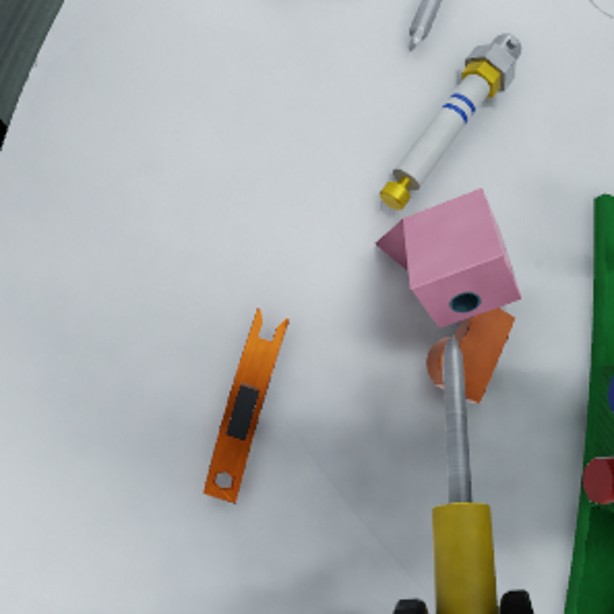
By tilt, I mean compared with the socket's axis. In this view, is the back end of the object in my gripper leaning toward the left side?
Yes
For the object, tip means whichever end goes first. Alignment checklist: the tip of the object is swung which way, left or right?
right
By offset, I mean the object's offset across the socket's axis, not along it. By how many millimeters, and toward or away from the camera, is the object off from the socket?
4 mm away from the camera.
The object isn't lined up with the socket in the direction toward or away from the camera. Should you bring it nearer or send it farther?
Nearer
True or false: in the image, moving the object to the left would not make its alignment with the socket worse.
False
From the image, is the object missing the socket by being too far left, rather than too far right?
Yes
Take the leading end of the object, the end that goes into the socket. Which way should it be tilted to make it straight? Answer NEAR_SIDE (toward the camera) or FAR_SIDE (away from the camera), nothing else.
FAR_SIDE
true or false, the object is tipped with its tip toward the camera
true
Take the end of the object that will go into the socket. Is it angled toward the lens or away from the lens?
Toward the lens
